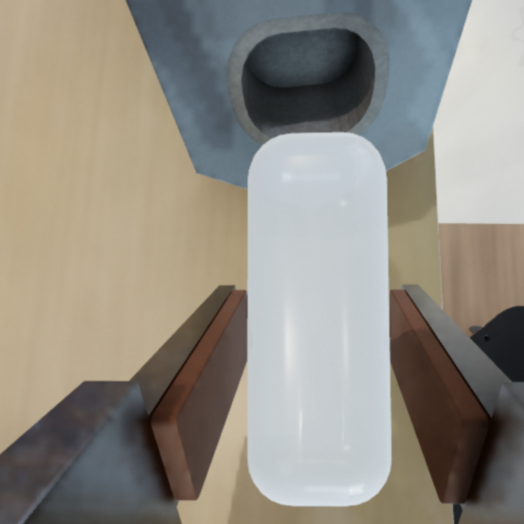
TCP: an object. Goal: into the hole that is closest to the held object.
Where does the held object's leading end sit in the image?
(316, 146)
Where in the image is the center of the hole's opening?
(309, 92)
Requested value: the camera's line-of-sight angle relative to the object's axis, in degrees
57°
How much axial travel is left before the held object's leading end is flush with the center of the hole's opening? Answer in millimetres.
21 mm
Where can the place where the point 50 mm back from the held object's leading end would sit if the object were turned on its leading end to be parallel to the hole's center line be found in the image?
(343, 324)
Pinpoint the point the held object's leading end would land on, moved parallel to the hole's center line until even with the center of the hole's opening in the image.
(308, 92)
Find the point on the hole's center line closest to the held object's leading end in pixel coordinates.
(317, 145)
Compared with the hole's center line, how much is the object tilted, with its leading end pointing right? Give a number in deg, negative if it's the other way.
8
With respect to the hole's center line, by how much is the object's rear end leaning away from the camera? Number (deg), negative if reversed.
18
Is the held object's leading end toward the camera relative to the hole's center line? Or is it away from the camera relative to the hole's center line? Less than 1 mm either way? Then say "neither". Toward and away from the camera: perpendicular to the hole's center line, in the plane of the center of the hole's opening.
neither
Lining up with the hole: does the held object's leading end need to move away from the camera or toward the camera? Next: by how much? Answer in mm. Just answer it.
0 mm
